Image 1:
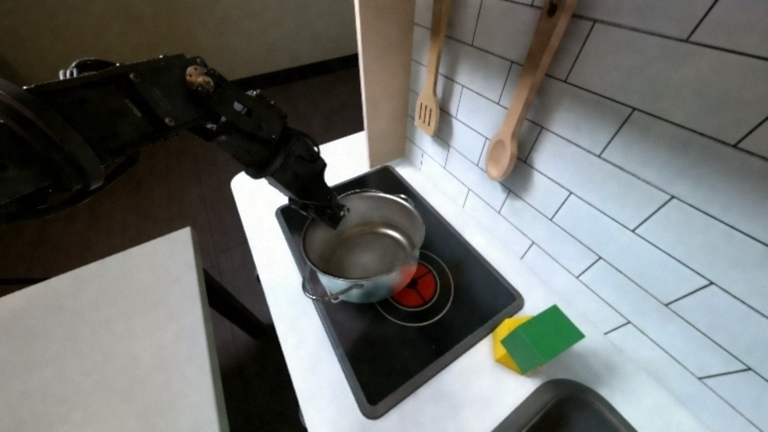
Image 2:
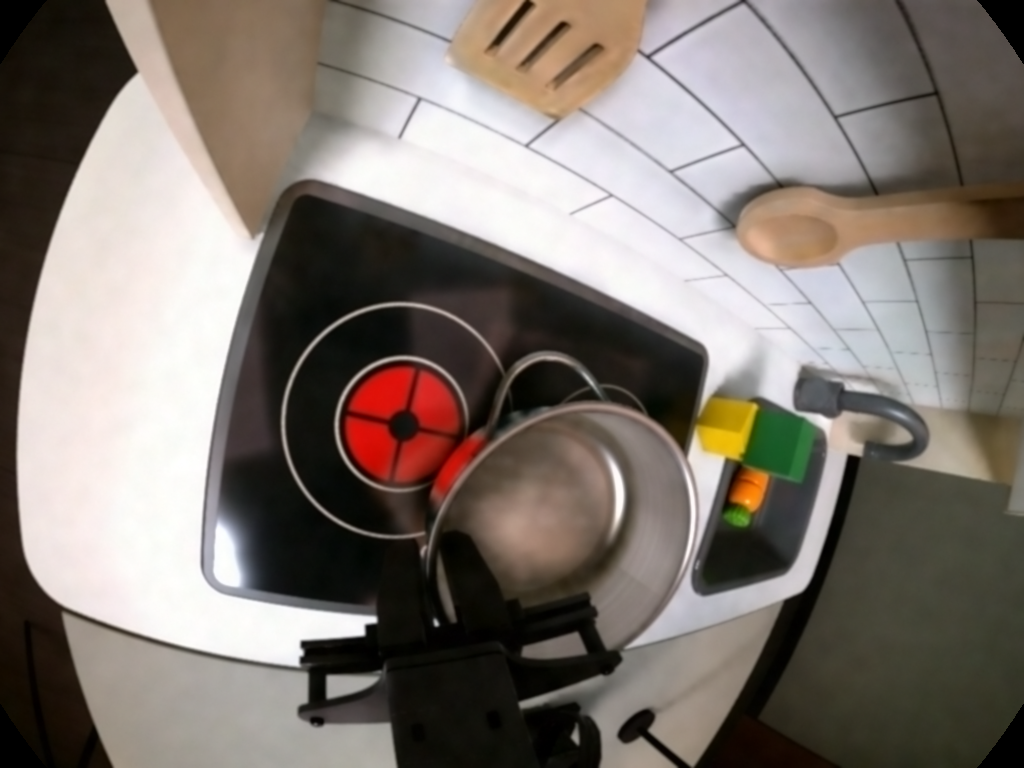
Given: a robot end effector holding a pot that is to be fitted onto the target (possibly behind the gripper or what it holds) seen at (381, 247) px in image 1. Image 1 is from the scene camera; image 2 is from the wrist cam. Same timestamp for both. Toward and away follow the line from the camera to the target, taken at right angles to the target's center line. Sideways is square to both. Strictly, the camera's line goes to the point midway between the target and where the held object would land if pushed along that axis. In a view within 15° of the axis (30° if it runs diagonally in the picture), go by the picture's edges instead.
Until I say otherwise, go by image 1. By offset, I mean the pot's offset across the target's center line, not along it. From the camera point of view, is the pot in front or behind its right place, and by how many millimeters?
In front, 25.1 mm
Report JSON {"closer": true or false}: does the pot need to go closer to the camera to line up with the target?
{"closer": false}
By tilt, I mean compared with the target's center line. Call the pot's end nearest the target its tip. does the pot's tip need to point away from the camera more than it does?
yes
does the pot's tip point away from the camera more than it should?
no
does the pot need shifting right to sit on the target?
yes
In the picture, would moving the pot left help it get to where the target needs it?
No
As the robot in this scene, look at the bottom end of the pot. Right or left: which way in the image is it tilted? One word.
right
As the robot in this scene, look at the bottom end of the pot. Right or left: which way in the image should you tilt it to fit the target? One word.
left
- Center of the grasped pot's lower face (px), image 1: (368,261)
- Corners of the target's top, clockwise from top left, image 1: (278,208), (387,165), (519,299), (370,409)
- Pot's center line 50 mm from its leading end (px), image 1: (362,230)
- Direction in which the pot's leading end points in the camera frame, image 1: [0.08, 0.74, 0.66]
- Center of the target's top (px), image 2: (510,456)
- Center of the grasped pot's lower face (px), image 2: (533,515)
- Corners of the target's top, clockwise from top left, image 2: (297,189), (705,356), (637,600), (213,582)
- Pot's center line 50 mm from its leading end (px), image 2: (581,555)
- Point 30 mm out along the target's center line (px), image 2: (541,472)
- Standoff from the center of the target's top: 11.4 mm
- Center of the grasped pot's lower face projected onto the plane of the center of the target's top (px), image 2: (522,508)
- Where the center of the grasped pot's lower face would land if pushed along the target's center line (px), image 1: (369,266)
